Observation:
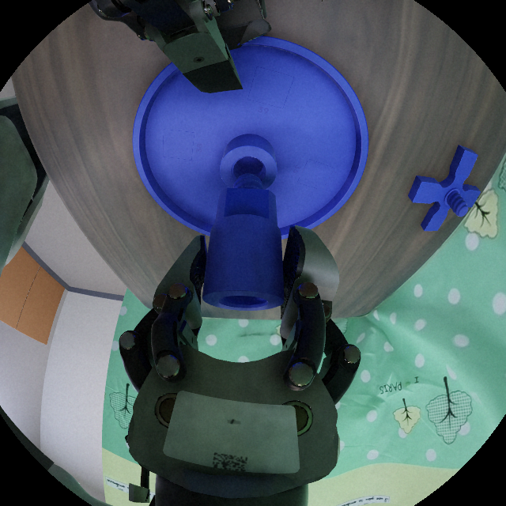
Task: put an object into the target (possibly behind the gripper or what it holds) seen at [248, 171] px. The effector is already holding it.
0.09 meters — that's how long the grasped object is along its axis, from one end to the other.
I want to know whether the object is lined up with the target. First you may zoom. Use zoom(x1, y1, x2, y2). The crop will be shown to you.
zoom(170, 130, 320, 280)
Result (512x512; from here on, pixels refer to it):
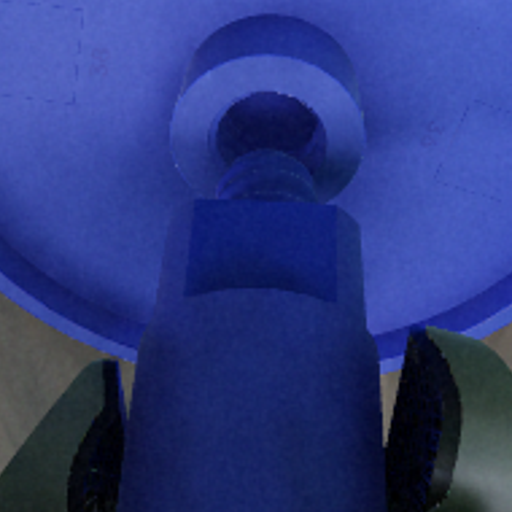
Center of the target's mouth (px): (267, 141)
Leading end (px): (267, 176)
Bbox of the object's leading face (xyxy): [227, 146, 307, 204]
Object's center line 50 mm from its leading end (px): (257, 367)
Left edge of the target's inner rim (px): (209, 138)
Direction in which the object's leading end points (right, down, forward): [0.02, -0.88, 0.47]
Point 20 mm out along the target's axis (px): (264, 191)
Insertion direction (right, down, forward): [0.02, -0.80, 0.60]
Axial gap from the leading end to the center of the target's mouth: 5 mm
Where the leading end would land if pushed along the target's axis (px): (268, 164)
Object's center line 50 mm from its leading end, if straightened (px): (258, 339)
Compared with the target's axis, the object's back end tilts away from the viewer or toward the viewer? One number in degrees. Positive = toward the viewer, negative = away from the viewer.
-9
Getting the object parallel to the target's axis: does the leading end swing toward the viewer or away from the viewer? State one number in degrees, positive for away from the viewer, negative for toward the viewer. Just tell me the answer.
+9
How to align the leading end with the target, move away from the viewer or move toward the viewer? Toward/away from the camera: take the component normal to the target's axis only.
Toward
